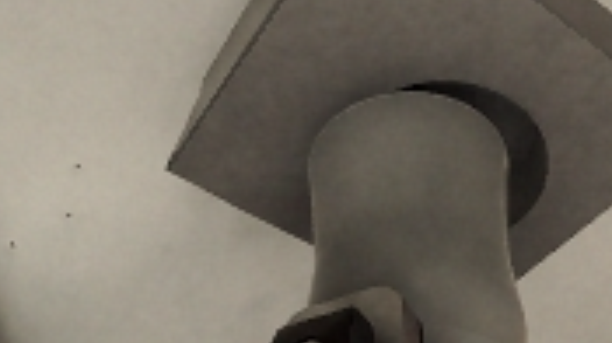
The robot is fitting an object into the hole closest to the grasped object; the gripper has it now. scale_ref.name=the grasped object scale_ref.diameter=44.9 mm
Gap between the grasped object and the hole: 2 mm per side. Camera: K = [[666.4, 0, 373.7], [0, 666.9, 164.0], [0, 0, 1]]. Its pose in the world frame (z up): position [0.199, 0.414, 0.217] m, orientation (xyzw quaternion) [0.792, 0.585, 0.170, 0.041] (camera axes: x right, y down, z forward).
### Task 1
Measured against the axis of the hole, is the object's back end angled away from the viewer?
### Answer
yes

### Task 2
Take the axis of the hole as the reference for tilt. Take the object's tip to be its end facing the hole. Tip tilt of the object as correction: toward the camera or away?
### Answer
As correction, the tip should be tilted 4° away from the camera.

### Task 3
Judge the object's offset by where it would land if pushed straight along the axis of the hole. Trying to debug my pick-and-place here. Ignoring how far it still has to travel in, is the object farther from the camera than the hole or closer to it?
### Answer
Closer

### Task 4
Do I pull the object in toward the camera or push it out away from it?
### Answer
Push it out away from the camera, 2 mm.

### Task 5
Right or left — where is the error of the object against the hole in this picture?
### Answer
Left

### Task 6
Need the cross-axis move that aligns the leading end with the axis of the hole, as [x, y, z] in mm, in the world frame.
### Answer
[3.6, 6.6, 1.2]

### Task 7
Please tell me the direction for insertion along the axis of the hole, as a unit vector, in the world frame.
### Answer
[-0.30, 0.33, -0.90]

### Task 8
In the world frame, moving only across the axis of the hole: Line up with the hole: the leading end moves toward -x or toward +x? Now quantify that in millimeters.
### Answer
+x, 4 mm

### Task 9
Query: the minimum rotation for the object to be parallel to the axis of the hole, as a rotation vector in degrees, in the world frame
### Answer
[0, -4, -2]
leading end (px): (407, 173)
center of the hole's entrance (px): (439, 173)
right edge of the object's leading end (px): (508, 168)
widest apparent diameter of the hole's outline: 215 px
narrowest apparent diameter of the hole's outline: 167 px
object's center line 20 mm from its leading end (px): (410, 239)
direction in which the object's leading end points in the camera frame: [0.01, -0.66, 0.75]
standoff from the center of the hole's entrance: 2 mm
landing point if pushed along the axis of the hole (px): (407, 166)
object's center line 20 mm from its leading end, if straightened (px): (408, 234)
